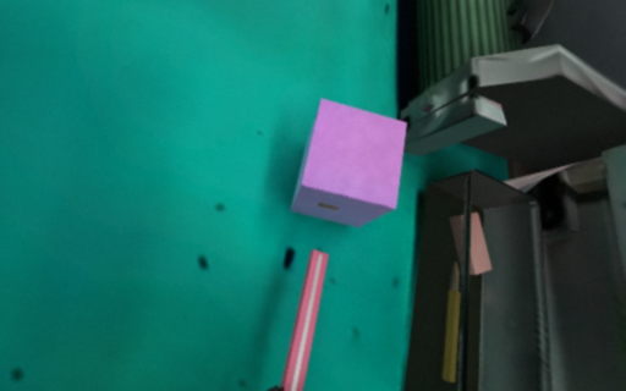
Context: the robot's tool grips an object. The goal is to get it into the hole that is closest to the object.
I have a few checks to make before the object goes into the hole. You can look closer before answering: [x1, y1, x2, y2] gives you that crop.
[250, 200, 390, 340]
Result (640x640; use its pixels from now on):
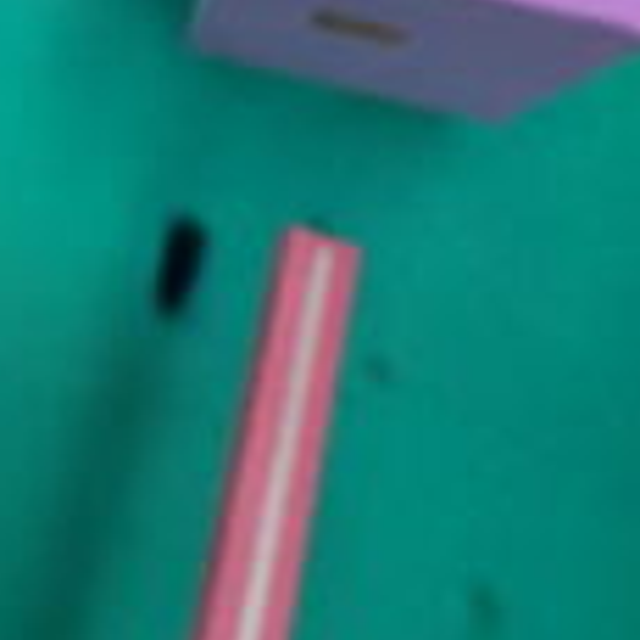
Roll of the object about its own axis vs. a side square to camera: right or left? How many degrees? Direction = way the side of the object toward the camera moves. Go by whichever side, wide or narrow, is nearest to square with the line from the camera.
Can't tell exactly from this view: somewhere between 6 degrees right and 40 degrees right. I'd look again from closer, or from another side.
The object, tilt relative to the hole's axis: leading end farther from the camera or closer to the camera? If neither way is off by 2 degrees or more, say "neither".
Farther
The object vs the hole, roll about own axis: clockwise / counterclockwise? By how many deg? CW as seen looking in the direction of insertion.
Unclear from this view: probably between 36 degrees clockwise and 2 degrees clockwise. I'd look again from closer, or from another side.
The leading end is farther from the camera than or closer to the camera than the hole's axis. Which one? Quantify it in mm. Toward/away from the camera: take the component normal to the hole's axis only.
Hard to tell from this view: somewhere between 9.0 mm closer and 4.0 mm farther. A closer look or another angle would help.
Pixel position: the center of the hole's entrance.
(357, 28)
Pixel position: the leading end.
(320, 240)
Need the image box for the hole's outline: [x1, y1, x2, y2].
[313, 11, 403, 43]
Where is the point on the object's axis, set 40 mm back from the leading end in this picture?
(255, 557)
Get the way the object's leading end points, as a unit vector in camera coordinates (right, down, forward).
[0.20, -0.84, 0.51]
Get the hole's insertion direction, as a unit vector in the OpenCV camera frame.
[0.20, -0.93, 0.30]
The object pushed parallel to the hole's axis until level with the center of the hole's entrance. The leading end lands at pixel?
(361, 28)
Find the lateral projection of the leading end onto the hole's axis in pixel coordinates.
(315, 240)
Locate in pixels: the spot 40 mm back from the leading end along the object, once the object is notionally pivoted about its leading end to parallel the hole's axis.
(258, 559)
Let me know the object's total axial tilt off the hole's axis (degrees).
13 degrees
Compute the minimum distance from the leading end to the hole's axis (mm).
0.7 mm
